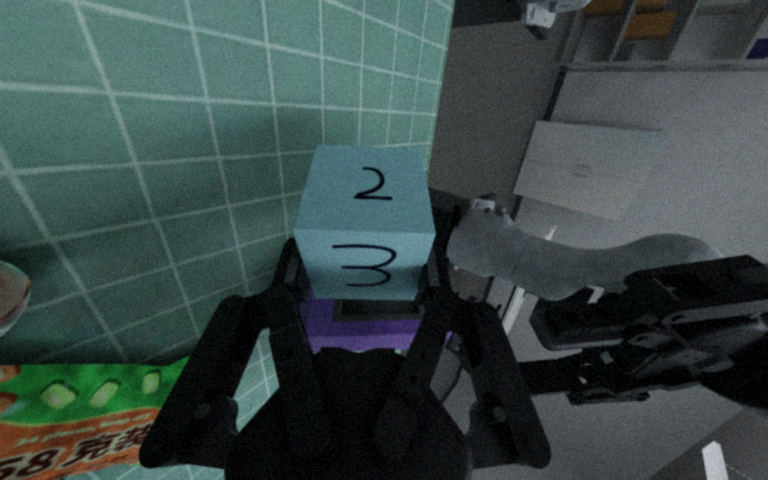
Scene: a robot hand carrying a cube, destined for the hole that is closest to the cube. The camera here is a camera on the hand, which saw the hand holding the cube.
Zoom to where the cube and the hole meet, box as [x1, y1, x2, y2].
[230, 130, 500, 400]
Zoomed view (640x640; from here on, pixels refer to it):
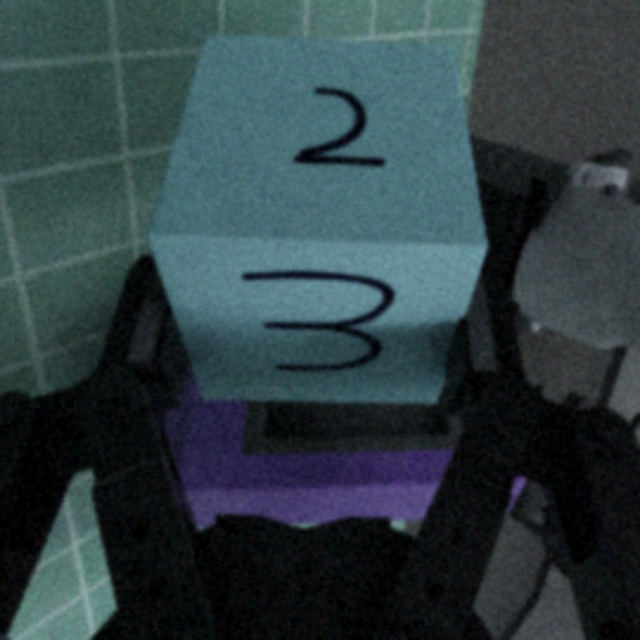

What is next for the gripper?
Tilt the cube's tail end 2 degrees away from the viewer, pivoting on its leading end. Roll it 2 degrees anticlockwise, as seen from its tail end. Shift the cube 10 mm to the right and 13 mm away from the viewer. Then guide it straight in.

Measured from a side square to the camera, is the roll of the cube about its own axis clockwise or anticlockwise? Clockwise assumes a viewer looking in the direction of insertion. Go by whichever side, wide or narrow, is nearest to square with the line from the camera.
Clockwise

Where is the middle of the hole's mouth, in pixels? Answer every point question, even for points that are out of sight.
(353, 347)

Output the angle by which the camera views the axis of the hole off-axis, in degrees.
33

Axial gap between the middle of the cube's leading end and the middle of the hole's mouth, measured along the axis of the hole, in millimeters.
49 mm

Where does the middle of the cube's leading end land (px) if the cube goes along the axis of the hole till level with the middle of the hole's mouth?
(327, 378)
